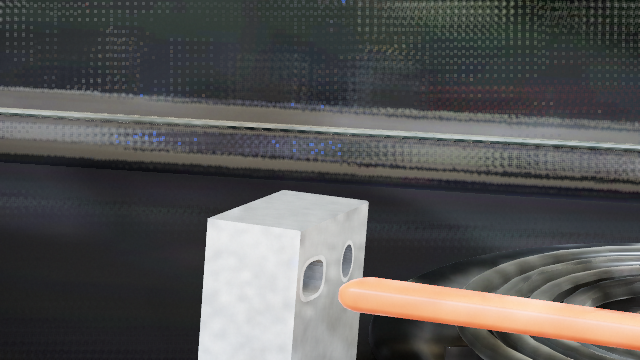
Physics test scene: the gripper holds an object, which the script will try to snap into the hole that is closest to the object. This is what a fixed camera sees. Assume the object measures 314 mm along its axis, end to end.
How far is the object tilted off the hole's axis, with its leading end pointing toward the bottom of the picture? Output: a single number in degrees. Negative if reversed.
0

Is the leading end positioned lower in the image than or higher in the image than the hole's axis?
lower

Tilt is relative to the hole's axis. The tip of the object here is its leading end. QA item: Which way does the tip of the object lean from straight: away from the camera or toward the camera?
The tip leans 8° away from the camera.

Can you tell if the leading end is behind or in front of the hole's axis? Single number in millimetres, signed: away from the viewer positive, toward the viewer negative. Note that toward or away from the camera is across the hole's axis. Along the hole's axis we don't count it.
-7.1

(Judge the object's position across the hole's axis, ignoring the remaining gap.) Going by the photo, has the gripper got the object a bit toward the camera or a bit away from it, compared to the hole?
A bit toward the camera, 7.1 mm.

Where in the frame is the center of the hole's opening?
(313, 278)

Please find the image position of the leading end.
(344, 291)

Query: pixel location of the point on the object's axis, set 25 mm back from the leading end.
(428, 303)

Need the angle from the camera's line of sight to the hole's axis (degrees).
72

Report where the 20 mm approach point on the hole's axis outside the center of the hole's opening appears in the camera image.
(381, 287)

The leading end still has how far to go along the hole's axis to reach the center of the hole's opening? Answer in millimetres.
11.8 mm

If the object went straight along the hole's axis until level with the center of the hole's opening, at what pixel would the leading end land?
(304, 286)

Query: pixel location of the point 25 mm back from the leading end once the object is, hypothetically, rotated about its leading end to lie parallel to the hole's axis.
(432, 304)
